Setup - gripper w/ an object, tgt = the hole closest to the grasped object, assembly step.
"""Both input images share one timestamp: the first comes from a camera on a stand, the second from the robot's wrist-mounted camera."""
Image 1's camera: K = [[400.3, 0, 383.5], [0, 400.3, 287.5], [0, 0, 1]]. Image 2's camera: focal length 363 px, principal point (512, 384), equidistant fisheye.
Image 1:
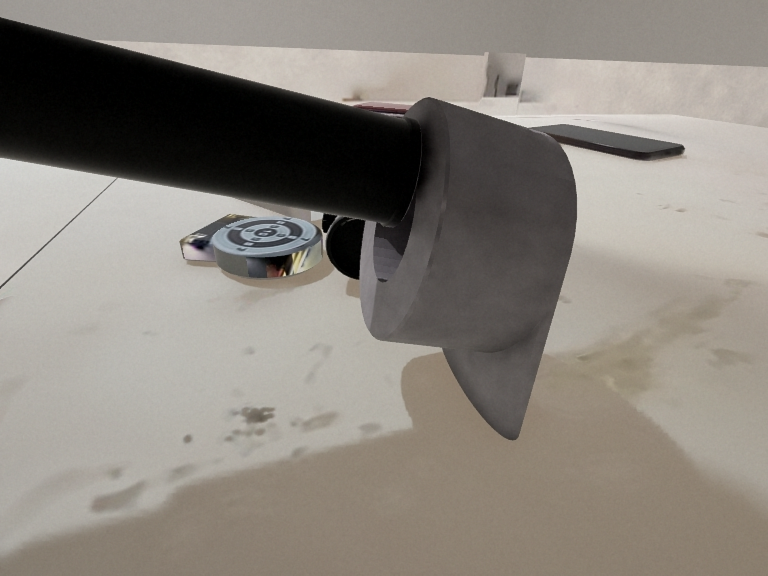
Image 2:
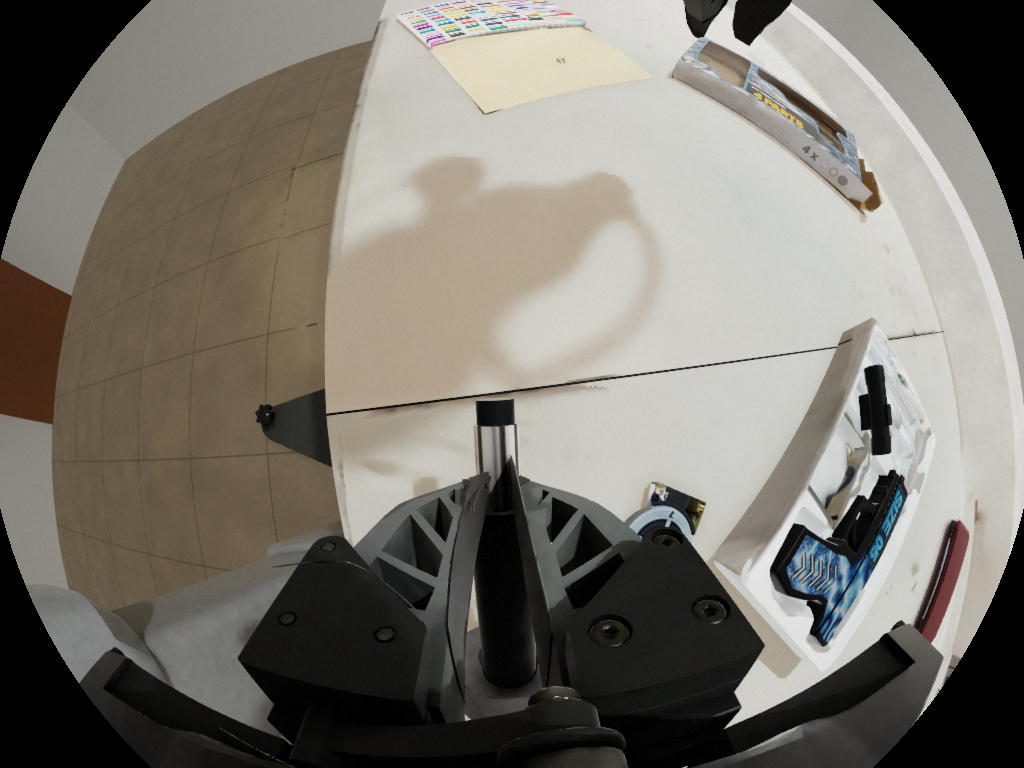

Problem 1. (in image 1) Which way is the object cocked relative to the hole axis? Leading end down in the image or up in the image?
Up
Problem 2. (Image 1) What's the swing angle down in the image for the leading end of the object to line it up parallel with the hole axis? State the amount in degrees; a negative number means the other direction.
2
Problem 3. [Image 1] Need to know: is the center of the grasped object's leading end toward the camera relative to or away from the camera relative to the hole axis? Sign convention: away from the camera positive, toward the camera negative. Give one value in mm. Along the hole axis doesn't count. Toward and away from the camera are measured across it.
-2.5
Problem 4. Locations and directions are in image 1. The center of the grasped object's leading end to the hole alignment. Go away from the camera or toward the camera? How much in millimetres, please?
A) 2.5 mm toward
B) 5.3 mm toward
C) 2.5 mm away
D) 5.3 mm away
C
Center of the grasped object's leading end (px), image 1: (402, 175)
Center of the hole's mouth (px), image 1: (391, 222)
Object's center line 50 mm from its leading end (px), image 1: (146, 121)
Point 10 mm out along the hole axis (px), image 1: (349, 213)
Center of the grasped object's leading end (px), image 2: (510, 670)
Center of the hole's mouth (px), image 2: (509, 655)
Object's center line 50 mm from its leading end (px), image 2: (504, 580)
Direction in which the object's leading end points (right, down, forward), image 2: [0.04, 1.00, 0.02]
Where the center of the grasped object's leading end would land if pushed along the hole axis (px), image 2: (510, 671)
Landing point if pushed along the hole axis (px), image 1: (405, 175)
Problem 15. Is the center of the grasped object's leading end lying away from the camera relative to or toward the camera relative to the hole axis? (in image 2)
Toward
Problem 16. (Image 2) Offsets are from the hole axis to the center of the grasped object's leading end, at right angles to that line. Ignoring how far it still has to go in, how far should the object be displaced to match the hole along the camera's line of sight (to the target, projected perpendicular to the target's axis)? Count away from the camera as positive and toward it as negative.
+10.9 mm
